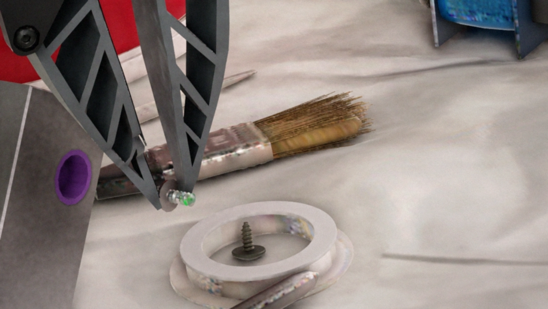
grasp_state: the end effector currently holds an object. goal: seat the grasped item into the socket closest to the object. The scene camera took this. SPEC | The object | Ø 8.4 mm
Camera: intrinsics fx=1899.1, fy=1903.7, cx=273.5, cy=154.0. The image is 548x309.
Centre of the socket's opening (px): [73, 177]
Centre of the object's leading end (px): [163, 194]
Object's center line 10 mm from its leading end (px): [194, 200]
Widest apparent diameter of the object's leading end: 32 px
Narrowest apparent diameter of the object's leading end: 20 px
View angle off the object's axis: 50.6°
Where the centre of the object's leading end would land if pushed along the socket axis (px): [86, 179]
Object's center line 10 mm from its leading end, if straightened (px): [195, 200]

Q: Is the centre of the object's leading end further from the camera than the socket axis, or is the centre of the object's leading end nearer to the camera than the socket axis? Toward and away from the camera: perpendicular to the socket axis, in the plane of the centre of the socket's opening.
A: Further
